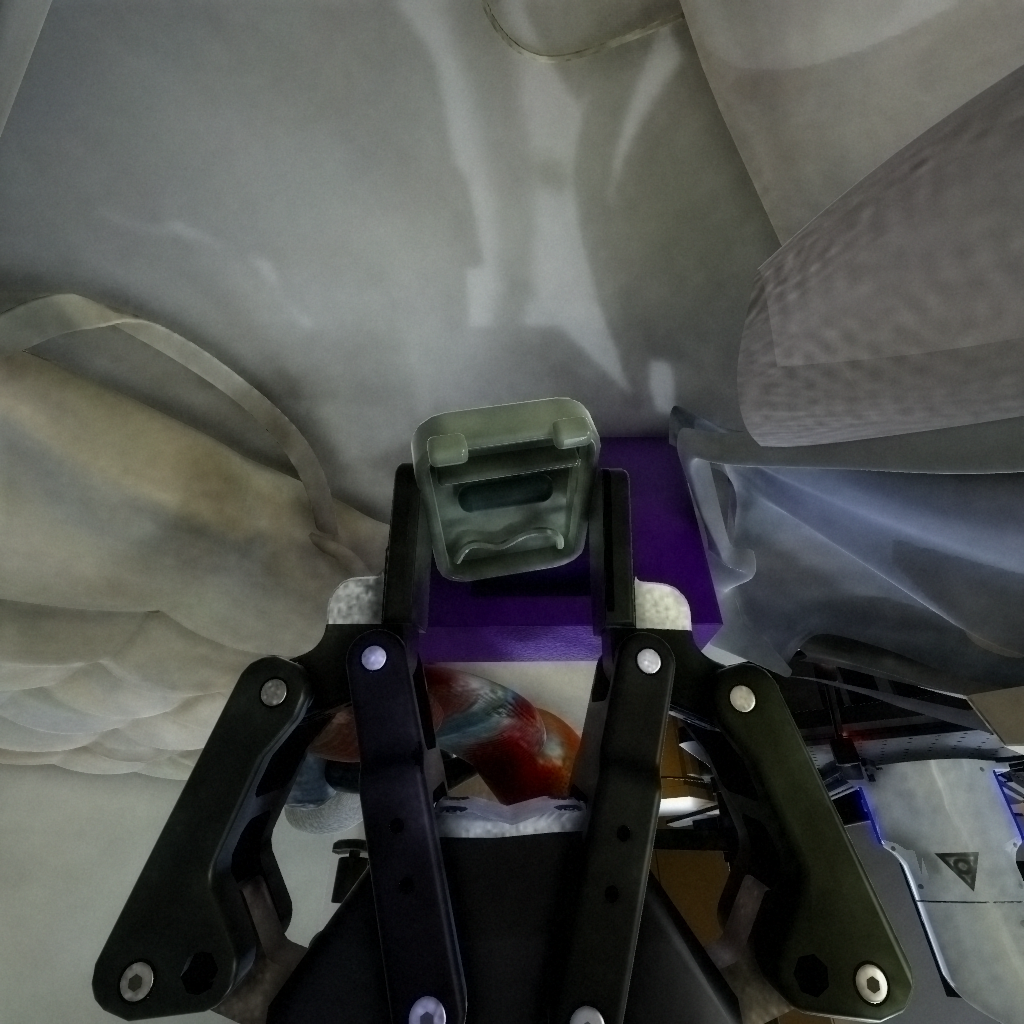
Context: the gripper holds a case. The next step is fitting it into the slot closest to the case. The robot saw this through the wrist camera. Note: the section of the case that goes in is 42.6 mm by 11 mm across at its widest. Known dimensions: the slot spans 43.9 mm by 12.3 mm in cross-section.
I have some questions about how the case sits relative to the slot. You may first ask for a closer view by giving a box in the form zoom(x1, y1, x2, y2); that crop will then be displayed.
zoom(360, 300, 720, 660)
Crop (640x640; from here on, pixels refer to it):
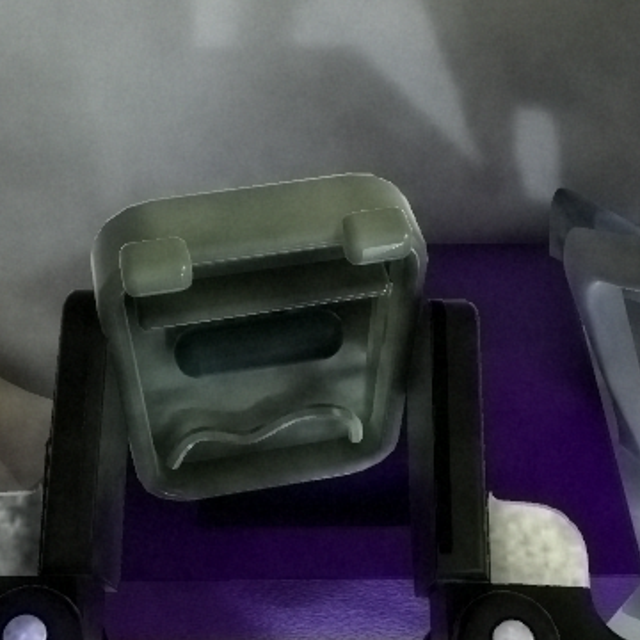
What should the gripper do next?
Swing the case's rear end 4 degrees nearer to the camera, pivoting on its leading end. Turn it 11 degrees clockwise, as seen from its rear end. Shift the case 8.4 mm to the right and 1.1 mm nearer to the camera. Then guide it straight in.
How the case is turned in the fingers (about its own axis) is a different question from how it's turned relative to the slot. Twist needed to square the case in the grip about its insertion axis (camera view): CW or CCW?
CW
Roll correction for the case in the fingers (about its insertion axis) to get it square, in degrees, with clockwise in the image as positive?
11°
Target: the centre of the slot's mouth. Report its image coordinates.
[315, 494]
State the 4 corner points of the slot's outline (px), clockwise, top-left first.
[192, 464], [436, 463], [444, 525], [189, 527]
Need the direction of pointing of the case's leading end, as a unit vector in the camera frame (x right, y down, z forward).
[0.01, 0.62, 0.78]
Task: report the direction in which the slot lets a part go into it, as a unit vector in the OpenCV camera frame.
[0.00, 0.57, 0.82]
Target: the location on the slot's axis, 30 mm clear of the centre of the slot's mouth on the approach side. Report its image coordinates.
[323, 401]
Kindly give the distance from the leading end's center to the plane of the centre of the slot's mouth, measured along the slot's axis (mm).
8.6
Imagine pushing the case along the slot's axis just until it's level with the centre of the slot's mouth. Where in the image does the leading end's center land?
[268, 487]
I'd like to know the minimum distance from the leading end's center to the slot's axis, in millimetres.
8.5
